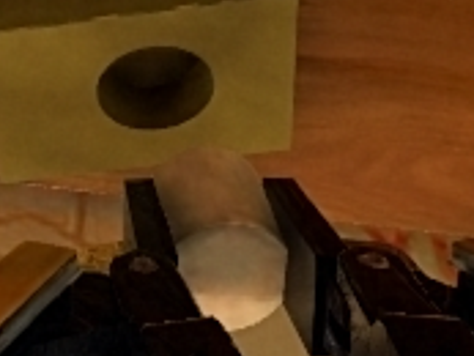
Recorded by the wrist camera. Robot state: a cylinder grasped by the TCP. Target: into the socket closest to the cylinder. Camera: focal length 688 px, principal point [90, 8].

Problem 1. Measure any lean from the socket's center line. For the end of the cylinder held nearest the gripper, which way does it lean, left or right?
right
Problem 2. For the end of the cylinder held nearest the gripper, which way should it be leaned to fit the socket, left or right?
left
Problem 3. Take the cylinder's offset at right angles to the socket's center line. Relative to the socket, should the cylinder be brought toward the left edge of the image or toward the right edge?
It should be brought toward the left edge.
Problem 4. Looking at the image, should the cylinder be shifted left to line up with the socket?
Yes
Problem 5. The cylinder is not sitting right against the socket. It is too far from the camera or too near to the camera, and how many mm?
Too far from the camera, by 11 mm.
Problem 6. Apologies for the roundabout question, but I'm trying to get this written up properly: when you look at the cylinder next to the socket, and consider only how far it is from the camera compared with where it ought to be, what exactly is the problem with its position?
It's too far from the camera
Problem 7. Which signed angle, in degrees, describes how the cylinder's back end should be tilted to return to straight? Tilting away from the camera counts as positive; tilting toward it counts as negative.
+17°
